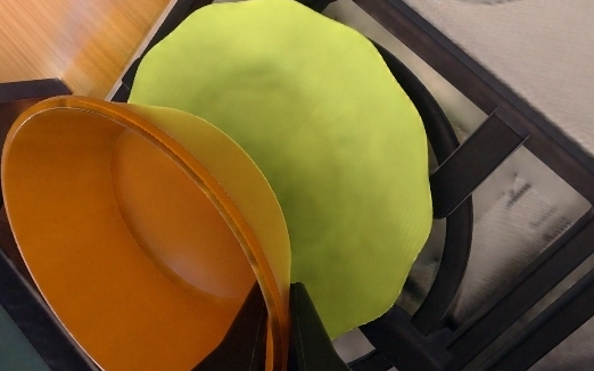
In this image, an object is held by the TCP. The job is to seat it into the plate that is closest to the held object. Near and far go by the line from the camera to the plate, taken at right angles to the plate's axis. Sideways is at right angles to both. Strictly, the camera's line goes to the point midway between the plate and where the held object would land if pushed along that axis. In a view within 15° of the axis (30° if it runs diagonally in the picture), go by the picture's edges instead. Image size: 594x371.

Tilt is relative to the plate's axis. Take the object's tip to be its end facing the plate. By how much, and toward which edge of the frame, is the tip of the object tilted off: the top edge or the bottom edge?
15° toward the top edge

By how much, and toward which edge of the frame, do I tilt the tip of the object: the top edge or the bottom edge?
15° toward the bottom edge

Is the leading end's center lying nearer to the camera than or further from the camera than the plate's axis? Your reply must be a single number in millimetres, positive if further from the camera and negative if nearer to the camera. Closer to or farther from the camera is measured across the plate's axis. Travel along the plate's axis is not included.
-4.0

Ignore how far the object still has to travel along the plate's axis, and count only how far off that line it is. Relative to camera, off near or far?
Near

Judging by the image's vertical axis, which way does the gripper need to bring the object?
Up

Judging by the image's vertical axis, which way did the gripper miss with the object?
Down

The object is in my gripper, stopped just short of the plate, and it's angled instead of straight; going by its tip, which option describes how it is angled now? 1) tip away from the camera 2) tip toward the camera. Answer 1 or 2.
2

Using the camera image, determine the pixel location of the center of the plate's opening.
(247,181)

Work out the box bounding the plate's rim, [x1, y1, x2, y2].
[133, 42, 387, 319]

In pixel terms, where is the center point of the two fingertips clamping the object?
(280,308)

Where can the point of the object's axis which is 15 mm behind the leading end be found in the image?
(157,243)

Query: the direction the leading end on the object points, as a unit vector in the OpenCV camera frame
[0.60, -0.41, 0.68]

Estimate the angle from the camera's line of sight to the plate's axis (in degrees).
28

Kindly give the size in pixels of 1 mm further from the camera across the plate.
3.1

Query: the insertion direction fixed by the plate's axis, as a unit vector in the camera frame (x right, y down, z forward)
[0.50, -0.07, 0.87]

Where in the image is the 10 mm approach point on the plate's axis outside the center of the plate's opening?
(231,187)

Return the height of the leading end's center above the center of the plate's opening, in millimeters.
35.8

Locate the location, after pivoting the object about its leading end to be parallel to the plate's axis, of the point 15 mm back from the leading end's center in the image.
(164,222)

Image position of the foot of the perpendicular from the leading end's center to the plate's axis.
(181,205)

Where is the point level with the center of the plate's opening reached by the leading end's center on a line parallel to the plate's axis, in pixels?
(262,184)
